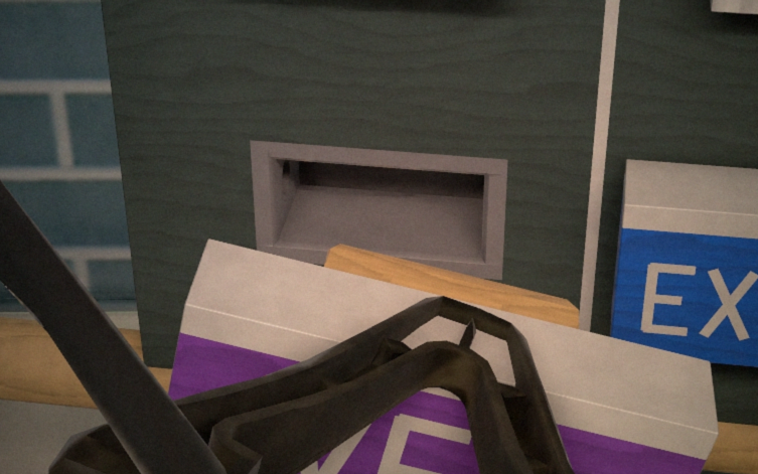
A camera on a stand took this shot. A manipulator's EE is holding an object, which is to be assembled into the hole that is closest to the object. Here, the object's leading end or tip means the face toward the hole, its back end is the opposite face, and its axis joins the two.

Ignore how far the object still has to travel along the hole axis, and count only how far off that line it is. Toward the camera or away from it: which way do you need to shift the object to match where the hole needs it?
Away
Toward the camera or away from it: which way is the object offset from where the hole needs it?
Toward
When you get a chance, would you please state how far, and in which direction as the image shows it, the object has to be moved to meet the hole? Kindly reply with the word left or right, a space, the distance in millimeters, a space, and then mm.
left 15.2 mm
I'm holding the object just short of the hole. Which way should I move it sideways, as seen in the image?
Left.
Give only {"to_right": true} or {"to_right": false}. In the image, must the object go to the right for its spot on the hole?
{"to_right": false}
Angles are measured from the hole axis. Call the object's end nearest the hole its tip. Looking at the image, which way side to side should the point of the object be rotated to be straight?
Right
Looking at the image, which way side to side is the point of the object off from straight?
Left
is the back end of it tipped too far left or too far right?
right
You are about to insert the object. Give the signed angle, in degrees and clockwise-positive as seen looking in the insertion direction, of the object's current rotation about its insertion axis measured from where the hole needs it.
+13°
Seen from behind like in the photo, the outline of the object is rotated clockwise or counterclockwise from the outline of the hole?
clockwise
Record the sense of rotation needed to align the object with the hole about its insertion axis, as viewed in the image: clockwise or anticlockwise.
anticlockwise
